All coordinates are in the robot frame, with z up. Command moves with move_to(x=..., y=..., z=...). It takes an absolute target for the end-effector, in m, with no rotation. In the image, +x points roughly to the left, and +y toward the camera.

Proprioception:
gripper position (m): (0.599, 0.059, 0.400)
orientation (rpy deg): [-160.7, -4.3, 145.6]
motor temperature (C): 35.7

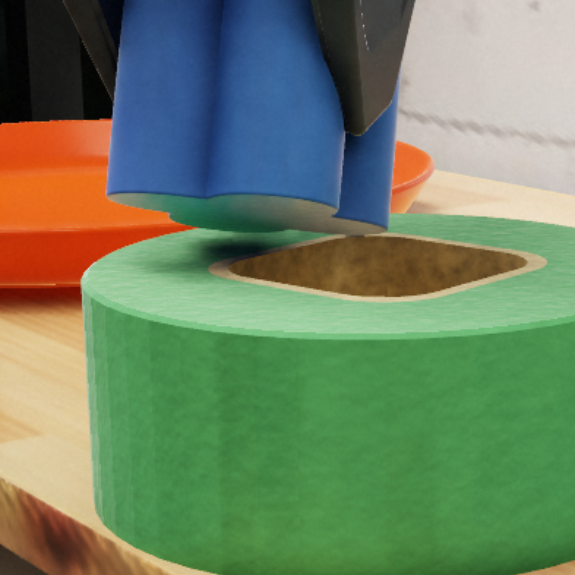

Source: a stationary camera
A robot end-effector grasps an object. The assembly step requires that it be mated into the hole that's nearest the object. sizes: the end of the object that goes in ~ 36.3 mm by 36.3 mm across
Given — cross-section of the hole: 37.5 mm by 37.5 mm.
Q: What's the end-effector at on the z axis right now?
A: 0.400 m
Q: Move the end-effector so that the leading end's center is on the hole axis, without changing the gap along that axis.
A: move_to(x=0.580, y=0.065, z=0.400)
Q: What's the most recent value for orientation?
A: [-160.7, -4.3, 145.6]
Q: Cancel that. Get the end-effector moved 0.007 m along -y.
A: move_to(x=0.599, y=0.052, z=0.400)
